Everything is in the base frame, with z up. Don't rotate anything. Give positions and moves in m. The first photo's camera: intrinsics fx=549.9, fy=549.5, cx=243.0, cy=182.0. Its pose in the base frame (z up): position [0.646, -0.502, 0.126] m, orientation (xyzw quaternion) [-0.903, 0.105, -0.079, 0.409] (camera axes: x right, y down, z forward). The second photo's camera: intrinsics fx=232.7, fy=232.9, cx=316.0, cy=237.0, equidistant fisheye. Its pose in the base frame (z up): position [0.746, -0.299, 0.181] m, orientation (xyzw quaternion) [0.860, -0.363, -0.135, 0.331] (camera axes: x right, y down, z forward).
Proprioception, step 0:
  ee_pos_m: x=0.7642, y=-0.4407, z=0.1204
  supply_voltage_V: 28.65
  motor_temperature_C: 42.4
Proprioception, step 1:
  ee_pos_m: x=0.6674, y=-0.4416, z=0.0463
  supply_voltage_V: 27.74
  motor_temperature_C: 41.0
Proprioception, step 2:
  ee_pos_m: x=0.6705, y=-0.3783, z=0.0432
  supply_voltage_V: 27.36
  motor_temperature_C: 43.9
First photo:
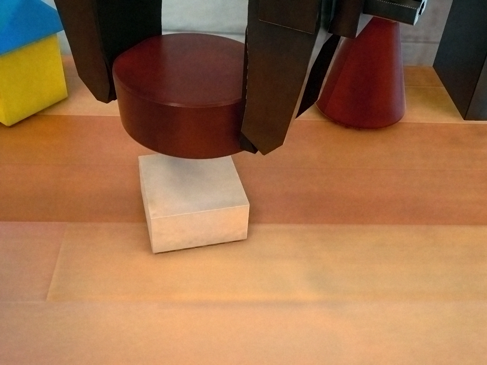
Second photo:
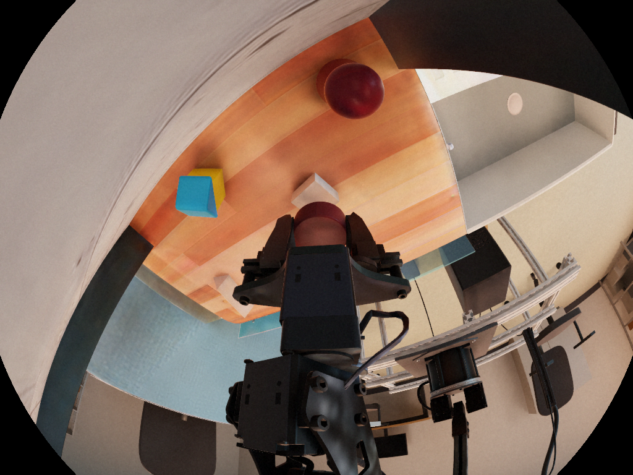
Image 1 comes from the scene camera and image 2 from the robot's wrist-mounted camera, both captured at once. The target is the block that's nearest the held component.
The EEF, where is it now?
x=0.6705, y=-0.3783, z=0.0432
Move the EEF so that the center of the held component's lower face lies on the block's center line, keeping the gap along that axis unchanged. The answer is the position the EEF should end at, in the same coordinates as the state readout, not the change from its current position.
x=0.6699, y=-0.3737, z=0.0432
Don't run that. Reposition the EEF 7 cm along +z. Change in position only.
x=0.0000, y=0.0000, z=0.0700
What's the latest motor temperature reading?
43.9 C
